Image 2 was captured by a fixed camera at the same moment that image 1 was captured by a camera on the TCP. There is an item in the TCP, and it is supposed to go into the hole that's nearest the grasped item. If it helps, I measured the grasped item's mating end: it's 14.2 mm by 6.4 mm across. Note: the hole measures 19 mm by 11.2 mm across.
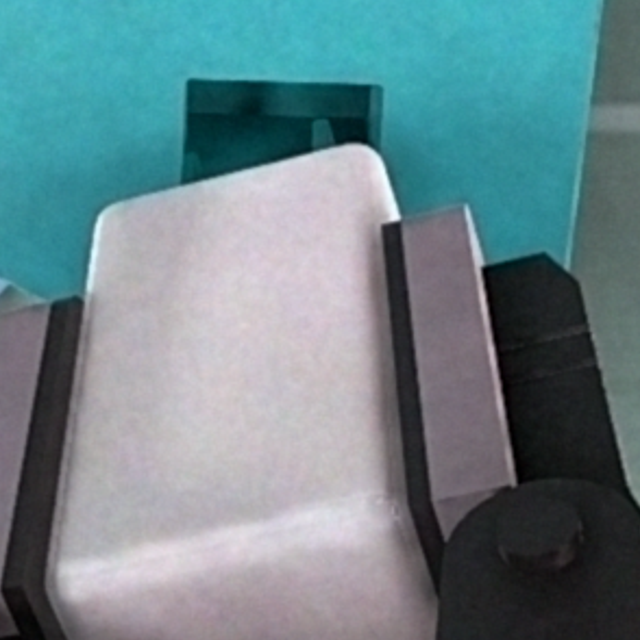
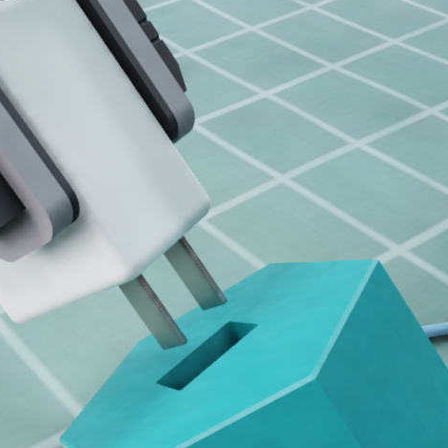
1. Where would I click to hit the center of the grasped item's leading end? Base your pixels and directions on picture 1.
(263, 162)
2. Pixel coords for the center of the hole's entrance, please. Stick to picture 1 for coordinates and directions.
(281, 133)
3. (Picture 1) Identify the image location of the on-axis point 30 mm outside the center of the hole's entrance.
(286, 295)
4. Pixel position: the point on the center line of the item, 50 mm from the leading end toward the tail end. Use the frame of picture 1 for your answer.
(257, 503)
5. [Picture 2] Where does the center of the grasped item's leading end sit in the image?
(196, 325)
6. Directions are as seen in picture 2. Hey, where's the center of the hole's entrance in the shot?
(205, 354)
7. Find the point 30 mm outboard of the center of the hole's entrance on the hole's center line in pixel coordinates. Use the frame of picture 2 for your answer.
(112, 220)
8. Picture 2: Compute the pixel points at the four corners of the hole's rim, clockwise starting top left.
(154, 383), (228, 321), (259, 324), (180, 391)
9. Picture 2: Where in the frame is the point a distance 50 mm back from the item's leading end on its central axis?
(37, 96)
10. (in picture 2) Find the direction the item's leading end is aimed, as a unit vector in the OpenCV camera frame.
[0.58, 0.81, 0.11]
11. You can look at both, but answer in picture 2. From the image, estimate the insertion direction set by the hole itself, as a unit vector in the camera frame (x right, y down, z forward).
[0.58, 0.80, 0.15]
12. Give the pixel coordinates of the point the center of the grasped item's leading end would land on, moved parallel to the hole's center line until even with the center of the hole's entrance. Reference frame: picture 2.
(211, 348)
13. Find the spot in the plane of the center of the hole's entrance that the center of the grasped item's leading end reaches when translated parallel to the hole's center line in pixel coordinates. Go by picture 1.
(262, 138)
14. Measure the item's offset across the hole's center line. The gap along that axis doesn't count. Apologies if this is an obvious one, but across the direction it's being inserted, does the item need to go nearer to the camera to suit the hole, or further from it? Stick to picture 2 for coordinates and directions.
nearer
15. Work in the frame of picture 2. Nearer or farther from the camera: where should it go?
nearer
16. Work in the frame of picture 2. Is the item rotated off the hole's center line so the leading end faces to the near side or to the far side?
Near side
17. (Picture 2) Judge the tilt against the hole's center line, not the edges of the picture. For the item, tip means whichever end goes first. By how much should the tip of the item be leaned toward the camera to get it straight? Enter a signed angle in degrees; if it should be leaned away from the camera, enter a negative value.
-3°
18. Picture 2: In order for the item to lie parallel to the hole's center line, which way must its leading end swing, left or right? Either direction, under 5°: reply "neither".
neither
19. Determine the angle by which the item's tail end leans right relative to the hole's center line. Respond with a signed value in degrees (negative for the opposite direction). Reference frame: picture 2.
0
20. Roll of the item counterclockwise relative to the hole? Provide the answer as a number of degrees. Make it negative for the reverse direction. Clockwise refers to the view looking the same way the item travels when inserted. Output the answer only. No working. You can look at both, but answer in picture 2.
+19
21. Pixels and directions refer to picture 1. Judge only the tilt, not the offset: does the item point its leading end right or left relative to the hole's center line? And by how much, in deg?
Right, 1°
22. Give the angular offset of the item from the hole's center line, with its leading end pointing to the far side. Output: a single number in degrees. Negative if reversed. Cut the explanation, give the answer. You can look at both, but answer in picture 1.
-3
